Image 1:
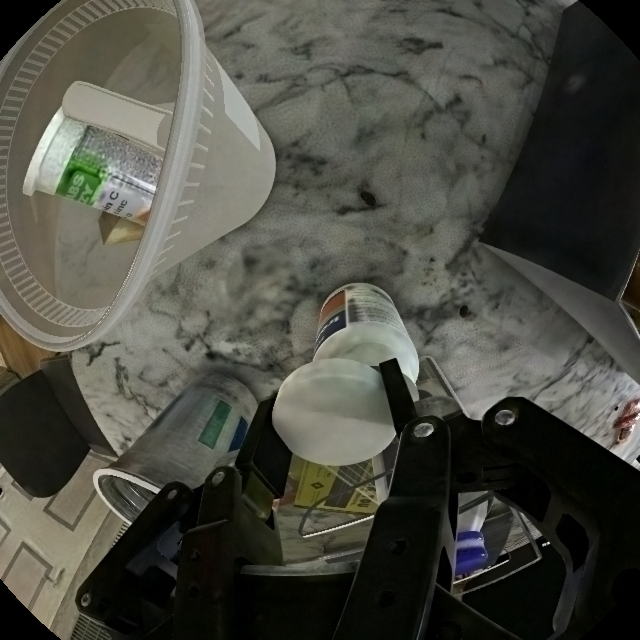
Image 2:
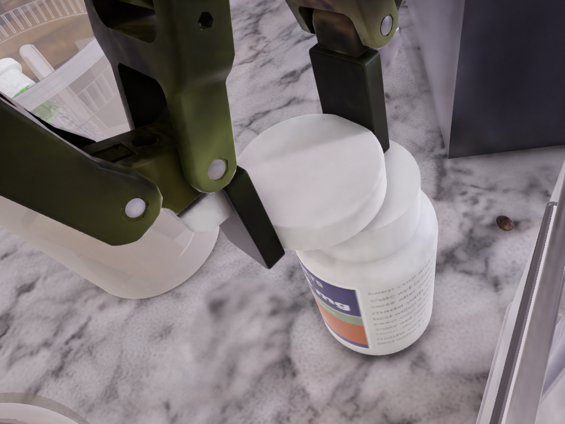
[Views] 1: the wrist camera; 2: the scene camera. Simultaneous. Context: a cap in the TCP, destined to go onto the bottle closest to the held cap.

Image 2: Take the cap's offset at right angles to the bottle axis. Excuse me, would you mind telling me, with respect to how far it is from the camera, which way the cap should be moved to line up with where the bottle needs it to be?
Farther from the camera
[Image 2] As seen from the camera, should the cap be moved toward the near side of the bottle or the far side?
far
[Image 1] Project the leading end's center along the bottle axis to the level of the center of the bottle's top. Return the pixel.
[336, 403]
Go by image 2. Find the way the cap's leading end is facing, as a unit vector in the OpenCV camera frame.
[0.24, 0.60, 0.77]
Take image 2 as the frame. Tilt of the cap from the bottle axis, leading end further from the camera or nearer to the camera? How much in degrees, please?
nearer, 1°
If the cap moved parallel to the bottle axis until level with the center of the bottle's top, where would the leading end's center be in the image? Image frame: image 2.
[313, 194]
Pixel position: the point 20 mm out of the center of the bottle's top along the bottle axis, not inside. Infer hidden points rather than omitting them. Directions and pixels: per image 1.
[374, 444]
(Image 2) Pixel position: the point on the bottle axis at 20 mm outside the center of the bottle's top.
[347, 134]
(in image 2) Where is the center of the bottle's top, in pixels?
[354, 179]
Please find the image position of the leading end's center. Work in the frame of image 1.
[335, 408]
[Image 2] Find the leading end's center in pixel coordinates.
[311, 188]
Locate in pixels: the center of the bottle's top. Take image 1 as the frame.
[370, 407]
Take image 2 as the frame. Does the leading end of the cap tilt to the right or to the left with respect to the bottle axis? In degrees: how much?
right, 1°
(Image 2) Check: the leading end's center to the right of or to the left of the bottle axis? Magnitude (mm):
left, 14 mm
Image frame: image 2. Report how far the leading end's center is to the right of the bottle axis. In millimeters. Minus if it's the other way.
-14
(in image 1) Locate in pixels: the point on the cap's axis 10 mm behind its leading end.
[335, 426]
